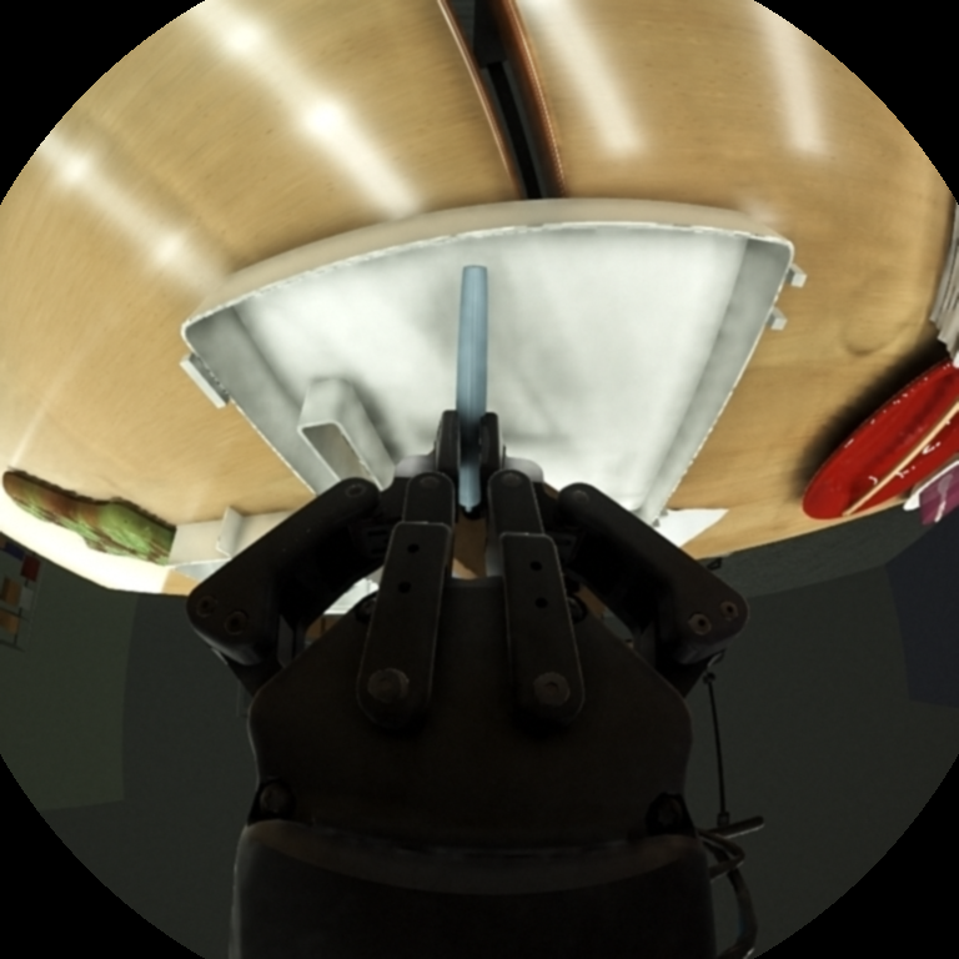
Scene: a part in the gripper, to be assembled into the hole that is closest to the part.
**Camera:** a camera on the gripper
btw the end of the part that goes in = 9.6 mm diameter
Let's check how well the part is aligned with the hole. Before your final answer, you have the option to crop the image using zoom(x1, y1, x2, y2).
zoom(410, 420, 540, 550)
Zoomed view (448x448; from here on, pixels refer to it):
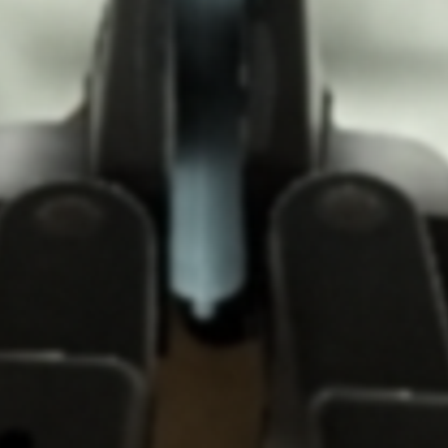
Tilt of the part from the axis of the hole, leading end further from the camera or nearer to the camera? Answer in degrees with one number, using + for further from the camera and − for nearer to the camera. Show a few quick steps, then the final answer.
Leading end at (204, 315)
30 mm back along its center line: (209, 114)
If it were straight, that would be at (201, 190)
The difference has a component of 86.9 px further from the camera
At about 7.71 px/mm, that's 86.9 / 7.71 = 11.3 mm
Its rear end leans asin(11.3 / 30) = 22° that way, so its leading end points nearer to the camera
So: -22
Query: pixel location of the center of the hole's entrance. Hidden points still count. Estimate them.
(221, 308)
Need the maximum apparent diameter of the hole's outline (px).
86 px
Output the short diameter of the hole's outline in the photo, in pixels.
77 px
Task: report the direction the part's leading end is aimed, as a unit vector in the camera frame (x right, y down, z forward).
[-0.04, 0.80, 0.60]
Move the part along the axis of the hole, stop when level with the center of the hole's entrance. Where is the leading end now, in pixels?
(204, 319)
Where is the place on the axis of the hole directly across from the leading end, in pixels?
(221, 304)
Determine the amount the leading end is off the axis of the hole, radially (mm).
2.7 mm
